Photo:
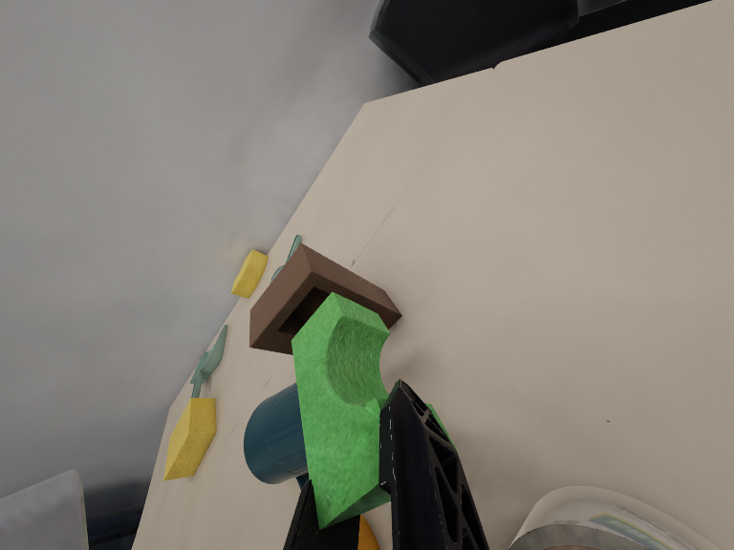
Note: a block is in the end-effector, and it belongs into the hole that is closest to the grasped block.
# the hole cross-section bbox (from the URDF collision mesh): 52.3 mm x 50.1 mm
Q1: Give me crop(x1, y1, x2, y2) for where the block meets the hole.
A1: crop(170, 210, 490, 530)
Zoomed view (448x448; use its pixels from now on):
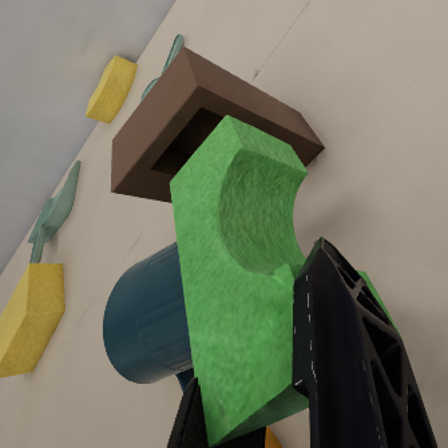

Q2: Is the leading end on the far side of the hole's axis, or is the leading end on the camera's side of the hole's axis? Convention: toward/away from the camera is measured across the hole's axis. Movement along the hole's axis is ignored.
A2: Camera's side

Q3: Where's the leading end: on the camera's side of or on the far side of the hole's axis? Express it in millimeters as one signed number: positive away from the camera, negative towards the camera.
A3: -12

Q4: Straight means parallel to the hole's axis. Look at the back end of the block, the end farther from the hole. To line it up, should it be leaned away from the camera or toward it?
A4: Away

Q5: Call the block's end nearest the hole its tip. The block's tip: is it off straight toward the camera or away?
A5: Away, by 2°.

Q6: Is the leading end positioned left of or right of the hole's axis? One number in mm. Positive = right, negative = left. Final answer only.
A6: +11

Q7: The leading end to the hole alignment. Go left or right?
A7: Left

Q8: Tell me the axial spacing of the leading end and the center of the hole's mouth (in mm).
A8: 25 mm

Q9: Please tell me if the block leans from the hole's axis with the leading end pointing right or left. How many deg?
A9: Right, 1°

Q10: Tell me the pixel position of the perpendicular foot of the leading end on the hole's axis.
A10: (218, 181)

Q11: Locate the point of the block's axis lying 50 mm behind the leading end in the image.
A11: (263, 244)

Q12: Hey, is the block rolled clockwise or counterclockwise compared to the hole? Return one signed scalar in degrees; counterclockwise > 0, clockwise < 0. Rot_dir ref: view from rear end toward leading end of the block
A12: 0

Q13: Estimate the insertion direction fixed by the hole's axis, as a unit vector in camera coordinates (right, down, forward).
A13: [-0.38, -0.56, 0.74]

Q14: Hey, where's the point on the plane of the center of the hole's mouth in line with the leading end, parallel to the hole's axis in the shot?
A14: (222, 131)

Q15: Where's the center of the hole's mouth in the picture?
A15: (208, 150)

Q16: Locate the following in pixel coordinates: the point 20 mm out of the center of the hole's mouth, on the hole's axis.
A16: (216, 174)

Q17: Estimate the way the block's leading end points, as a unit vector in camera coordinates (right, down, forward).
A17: [-0.36, -0.54, 0.76]

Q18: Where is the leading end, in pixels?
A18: (233, 161)

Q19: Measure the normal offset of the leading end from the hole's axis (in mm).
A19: 16 mm

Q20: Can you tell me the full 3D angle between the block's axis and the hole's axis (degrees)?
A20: 2°
